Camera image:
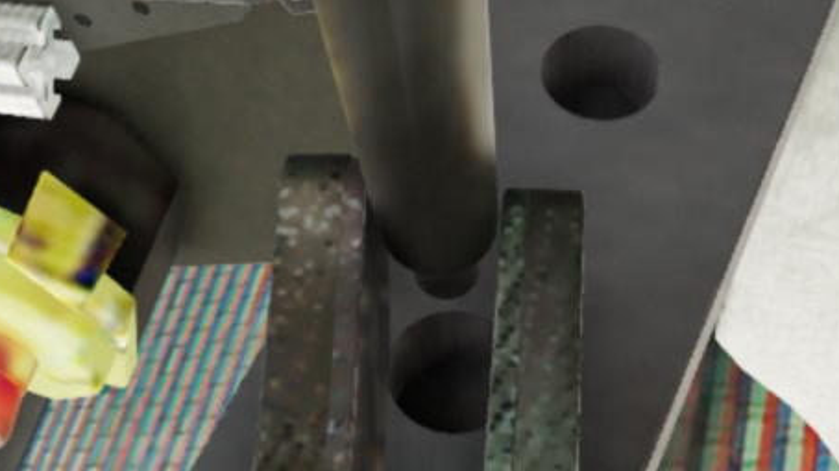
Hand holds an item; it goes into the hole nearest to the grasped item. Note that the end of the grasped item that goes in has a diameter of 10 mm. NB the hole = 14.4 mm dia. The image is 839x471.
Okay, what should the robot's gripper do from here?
Swing the item's tail end 10 deg farther from the camera, pivoting on its leading end. Then slide it straight in.
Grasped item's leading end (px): [446, 268]
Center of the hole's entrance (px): [453, 370]
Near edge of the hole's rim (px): [457, 434]
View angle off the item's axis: 19 deg
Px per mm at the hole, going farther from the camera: 8.6
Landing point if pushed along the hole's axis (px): [453, 371]
